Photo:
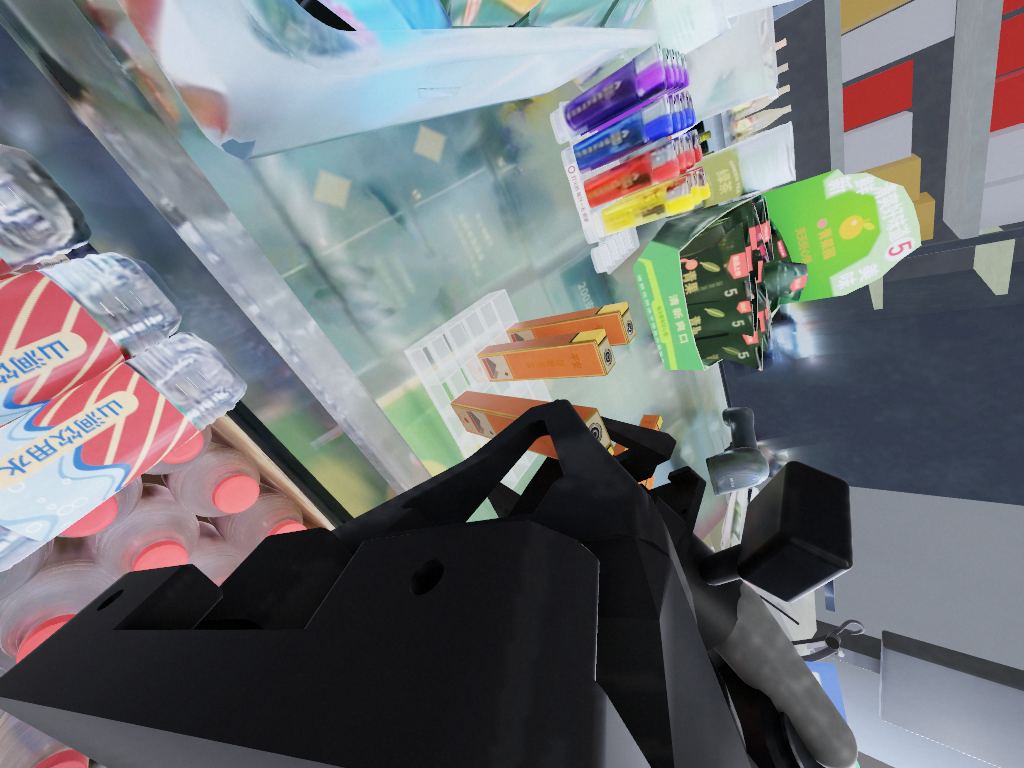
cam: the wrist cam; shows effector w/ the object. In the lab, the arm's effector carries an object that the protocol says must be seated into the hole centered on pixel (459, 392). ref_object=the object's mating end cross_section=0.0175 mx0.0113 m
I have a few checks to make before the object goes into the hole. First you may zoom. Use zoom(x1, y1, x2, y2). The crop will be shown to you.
zoom(430, 330, 580, 480)
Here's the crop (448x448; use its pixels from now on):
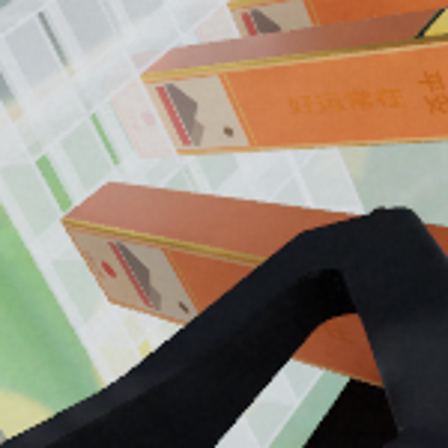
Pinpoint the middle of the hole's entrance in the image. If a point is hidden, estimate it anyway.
(86, 187)
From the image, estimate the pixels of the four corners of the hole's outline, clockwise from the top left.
(35, 162), (87, 119), (133, 209), (86, 254)
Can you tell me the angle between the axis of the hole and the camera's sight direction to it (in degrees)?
40
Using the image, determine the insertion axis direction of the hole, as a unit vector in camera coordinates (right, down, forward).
[-0.75, 0.03, 0.66]
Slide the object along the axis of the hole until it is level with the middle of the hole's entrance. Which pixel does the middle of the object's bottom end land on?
(85, 241)
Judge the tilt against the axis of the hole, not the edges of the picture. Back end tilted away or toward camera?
toward
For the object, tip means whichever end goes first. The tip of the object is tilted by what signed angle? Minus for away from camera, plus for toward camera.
-12°
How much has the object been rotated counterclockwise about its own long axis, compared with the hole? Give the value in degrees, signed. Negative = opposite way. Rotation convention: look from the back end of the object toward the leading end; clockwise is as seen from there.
+1
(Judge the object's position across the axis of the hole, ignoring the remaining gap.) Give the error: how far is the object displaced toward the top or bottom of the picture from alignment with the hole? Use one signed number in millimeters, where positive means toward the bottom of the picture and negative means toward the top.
+9 mm
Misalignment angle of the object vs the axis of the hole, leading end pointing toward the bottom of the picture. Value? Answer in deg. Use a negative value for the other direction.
-5
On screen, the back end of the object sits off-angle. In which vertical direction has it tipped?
Down
